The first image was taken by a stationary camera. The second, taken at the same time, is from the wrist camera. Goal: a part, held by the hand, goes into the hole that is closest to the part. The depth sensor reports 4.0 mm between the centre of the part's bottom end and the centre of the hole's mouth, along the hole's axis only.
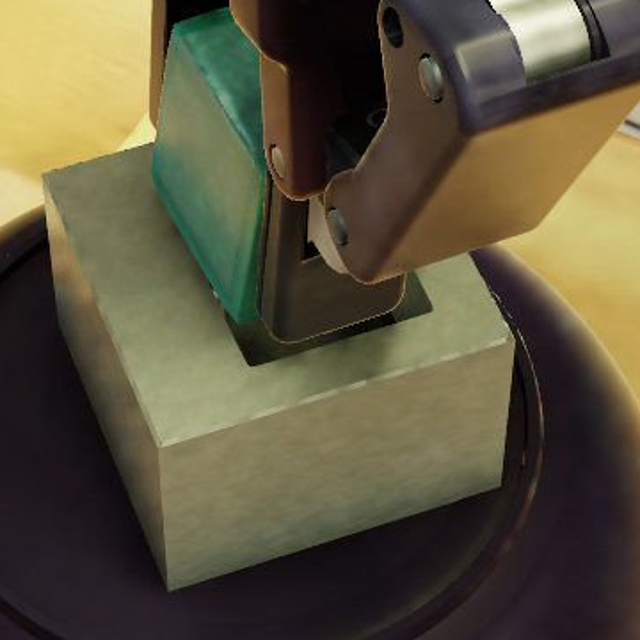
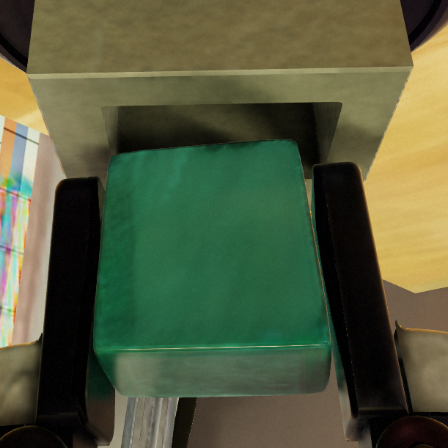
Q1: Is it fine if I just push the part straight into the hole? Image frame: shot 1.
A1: No. Tilt the part's back end 6 degrees left and 2 degrees to the near side, pivoting on its leading end. Roll it 6 degrees clockwise, as seen from its back end. Shift the part 0.0054 m right. Then guide it straight in.
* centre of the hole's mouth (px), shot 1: [297, 247]
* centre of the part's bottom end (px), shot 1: [262, 231]
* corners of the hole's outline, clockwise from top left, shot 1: [164, 185], [343, 134], [436, 312], [248, 368]
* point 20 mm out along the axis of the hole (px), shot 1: [296, 163]
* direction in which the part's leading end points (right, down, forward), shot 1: [-0.08, 0.65, 0.76]
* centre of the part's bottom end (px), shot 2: [209, 178]
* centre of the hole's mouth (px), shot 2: [219, 145]
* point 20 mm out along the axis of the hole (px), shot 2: [224, 258]
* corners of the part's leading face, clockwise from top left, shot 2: [106, 147], [302, 134], [303, 206], [131, 215]
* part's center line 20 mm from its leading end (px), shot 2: [213, 287]
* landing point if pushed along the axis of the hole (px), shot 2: [208, 157]
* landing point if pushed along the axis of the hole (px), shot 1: [262, 248]

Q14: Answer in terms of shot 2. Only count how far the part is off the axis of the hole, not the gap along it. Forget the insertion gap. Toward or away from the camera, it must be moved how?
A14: Toward the camera
